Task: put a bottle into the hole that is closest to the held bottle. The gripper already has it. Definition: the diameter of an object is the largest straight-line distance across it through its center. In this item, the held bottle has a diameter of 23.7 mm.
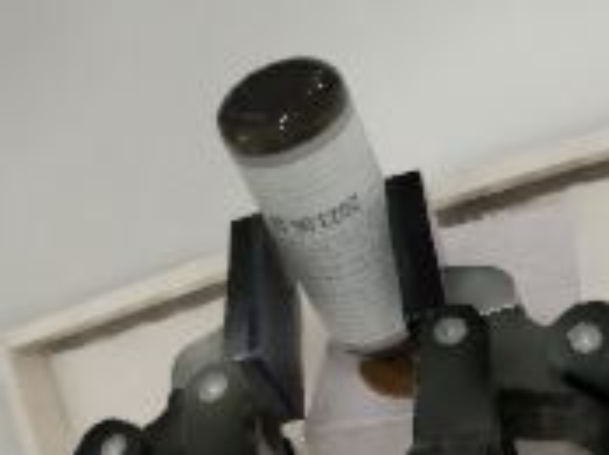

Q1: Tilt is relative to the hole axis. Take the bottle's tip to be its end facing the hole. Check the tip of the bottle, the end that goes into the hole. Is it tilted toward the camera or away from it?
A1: Away from it
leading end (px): (386, 333)
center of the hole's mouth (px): (425, 347)
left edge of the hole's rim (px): (365, 372)
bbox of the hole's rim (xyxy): [365, 305, 487, 393]
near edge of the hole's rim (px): (442, 385)
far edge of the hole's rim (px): (409, 313)
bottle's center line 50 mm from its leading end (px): (311, 170)
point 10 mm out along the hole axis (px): (411, 313)
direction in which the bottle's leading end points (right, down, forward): [0.32, 0.57, 0.75]
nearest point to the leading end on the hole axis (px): (417, 328)
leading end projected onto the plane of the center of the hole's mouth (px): (395, 352)
